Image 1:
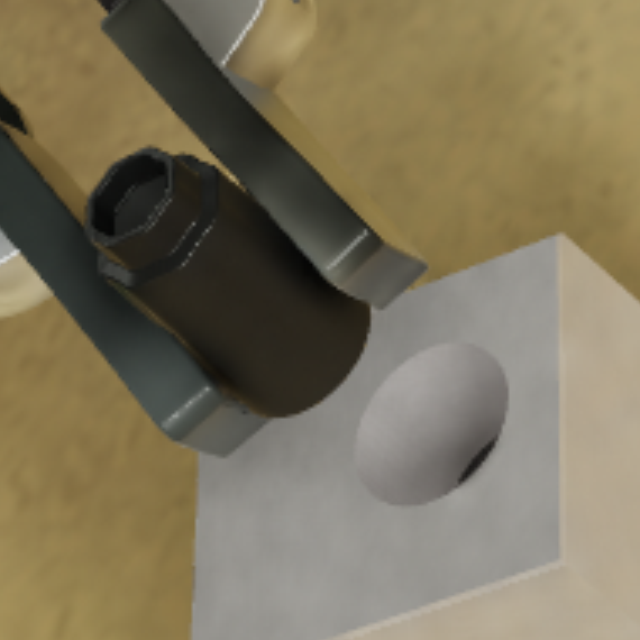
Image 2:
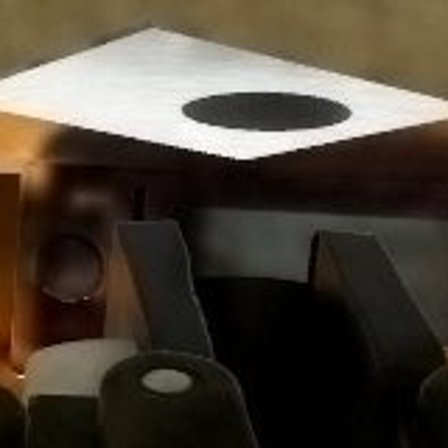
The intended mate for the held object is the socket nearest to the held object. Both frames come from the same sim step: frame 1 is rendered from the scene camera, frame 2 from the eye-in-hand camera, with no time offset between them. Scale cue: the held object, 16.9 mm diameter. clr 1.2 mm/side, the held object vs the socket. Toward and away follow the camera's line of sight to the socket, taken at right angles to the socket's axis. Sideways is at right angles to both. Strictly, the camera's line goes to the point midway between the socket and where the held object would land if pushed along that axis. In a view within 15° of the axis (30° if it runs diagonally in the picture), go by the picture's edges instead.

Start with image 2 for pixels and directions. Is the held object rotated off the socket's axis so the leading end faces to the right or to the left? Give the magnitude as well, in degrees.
1° left
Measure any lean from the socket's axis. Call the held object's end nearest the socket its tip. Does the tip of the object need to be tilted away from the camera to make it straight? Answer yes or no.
no
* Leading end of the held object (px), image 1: (304, 347)
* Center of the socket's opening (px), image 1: (431, 423)
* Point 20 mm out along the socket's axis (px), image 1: (321, 333)
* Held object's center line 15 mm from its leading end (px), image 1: (215, 270)
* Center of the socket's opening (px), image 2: (265, 112)
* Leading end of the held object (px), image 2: (240, 288)
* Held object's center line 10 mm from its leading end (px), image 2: (239, 376)
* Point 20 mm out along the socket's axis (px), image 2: (260, 284)
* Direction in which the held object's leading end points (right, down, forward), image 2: [0.05, -0.97, 0.23]
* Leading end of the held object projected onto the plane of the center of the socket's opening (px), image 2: (246, 112)
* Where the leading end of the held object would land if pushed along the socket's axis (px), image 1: (417, 439)
